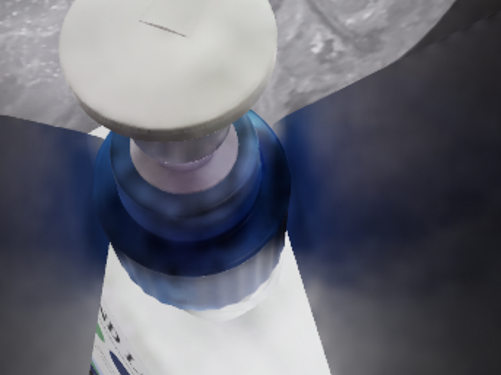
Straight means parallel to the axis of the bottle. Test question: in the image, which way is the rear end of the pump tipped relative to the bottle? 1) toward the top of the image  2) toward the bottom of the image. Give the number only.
1
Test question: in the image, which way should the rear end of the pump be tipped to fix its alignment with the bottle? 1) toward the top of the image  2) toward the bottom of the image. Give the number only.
2
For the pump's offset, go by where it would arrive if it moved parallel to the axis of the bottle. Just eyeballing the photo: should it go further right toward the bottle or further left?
It should go further right.
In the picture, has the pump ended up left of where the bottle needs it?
Yes
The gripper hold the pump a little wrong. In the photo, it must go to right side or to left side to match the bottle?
Right side
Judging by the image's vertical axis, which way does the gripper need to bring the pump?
Up
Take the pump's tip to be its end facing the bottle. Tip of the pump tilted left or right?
Right
